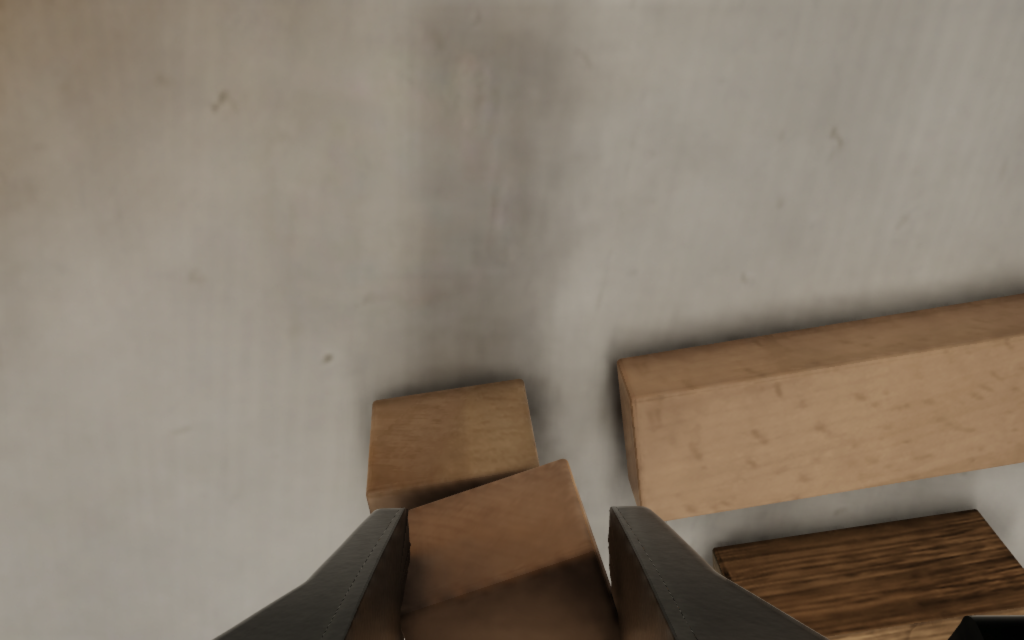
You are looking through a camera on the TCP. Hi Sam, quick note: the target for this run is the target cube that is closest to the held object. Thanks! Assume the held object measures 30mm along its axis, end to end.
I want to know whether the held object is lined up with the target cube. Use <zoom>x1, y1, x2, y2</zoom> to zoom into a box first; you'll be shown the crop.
<zoom>290, 190, 740, 640</zoom>
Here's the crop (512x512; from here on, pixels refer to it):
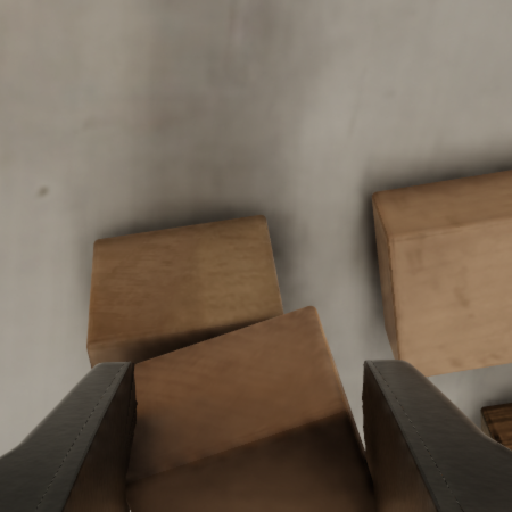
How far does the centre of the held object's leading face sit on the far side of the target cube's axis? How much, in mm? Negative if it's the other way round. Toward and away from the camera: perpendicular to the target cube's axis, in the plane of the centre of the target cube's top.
-1
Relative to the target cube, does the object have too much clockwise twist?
No.
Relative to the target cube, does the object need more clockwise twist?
Yes.
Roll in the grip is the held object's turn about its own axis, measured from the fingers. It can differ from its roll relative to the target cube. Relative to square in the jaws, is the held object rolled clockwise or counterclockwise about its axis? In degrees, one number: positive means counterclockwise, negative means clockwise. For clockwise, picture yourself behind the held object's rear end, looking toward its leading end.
17
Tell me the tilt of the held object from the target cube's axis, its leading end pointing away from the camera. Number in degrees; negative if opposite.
10
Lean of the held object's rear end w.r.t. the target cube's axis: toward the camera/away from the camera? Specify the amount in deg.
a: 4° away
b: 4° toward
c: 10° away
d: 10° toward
d
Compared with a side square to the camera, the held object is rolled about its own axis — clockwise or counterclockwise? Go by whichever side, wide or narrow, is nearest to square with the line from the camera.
counterclockwise
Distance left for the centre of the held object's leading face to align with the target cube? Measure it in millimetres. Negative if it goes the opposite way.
8
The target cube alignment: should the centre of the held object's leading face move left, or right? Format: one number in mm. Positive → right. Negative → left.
-8
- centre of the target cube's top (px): [199, 408]
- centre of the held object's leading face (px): [249, 416]
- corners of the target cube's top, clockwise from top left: [83, 345], [285, 315], [305, 465], [119, 494]
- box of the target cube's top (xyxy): [83, 315, 305, 494]
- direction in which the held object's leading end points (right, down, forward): [-0.09, -0.31, 0.95]
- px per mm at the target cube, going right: 6.5
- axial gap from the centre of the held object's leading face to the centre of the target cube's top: 4 mm
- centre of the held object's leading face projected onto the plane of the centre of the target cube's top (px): [247, 400]
